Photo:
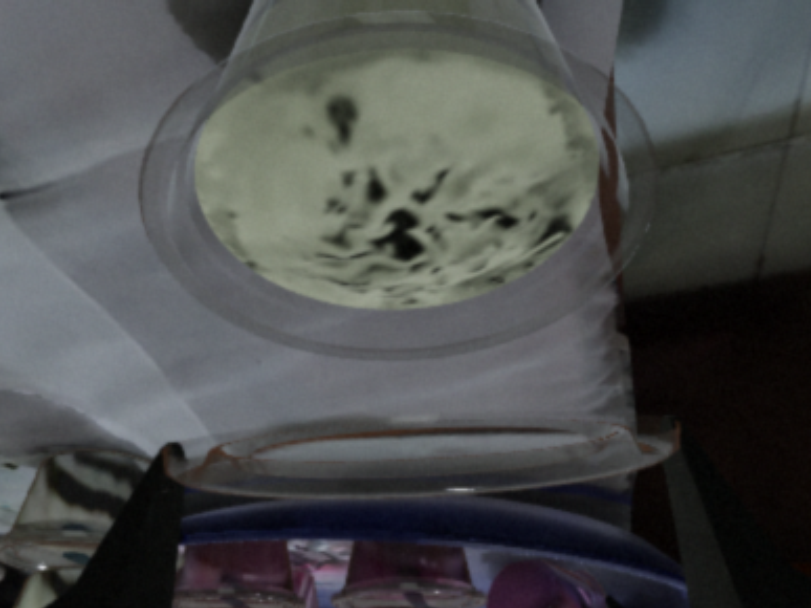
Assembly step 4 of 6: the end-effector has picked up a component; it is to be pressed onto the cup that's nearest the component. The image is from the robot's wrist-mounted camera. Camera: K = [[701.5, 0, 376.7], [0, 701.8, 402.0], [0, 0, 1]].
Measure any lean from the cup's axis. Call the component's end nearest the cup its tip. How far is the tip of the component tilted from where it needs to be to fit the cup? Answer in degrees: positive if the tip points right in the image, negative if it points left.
-2°
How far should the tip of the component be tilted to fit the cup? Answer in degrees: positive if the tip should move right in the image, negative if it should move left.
+2°
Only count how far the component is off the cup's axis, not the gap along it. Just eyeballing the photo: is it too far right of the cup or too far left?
It's too far right.
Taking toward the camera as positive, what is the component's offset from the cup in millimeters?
-16.2 mm
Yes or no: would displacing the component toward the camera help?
Yes
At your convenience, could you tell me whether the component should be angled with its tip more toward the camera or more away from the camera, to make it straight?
Away
